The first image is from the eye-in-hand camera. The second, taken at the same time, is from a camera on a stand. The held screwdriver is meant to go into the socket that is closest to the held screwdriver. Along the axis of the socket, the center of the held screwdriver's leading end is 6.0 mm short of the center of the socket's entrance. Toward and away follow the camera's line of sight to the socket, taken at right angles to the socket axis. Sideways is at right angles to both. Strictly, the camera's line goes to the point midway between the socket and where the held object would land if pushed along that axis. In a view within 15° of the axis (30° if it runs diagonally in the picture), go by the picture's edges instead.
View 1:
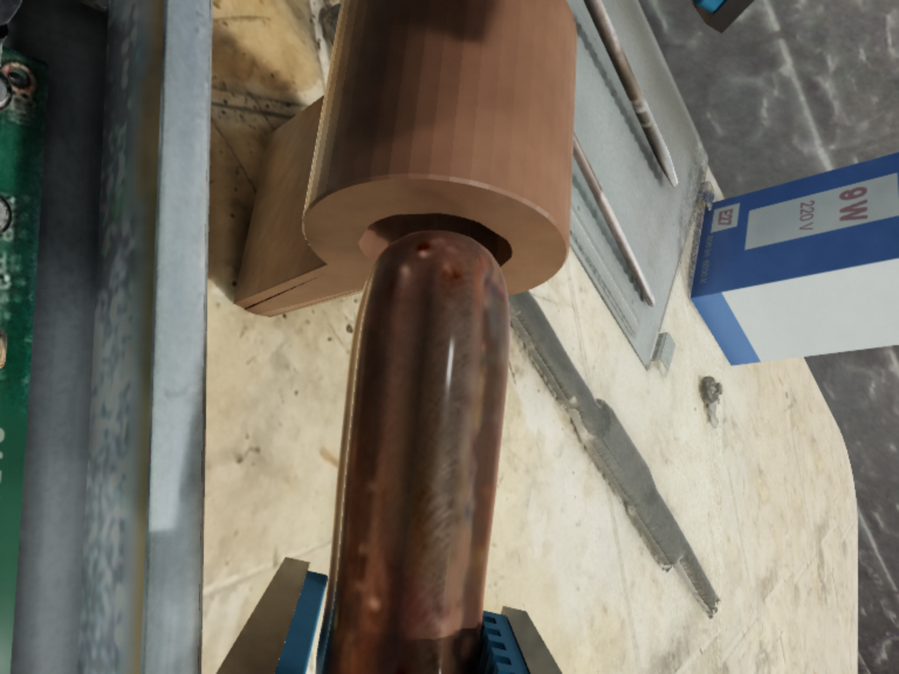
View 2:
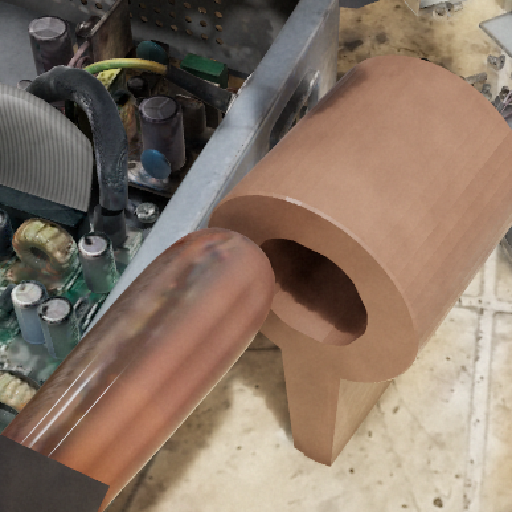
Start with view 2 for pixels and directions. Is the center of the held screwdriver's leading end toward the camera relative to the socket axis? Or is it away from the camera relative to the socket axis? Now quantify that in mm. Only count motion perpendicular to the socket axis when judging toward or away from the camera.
Toward, 6.1 mm
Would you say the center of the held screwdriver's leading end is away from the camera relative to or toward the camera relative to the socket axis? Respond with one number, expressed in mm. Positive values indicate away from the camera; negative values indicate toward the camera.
-6.1
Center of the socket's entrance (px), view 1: [435, 249]
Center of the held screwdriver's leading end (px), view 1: [441, 241]
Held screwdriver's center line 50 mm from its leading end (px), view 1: [409, 550]
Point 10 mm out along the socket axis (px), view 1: [429, 298]
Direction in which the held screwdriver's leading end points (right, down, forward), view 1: [0.09, -0.94, 0.32]
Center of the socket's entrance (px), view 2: [308, 294]
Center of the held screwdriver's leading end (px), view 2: [246, 253]
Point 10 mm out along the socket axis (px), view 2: [280, 327]
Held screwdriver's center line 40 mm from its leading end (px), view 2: [113, 403]
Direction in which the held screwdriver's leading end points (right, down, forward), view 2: [0.48, -0.66, 0.58]
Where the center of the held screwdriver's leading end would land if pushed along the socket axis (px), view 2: [264, 234]
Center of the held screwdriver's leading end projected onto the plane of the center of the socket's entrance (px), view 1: [444, 210]
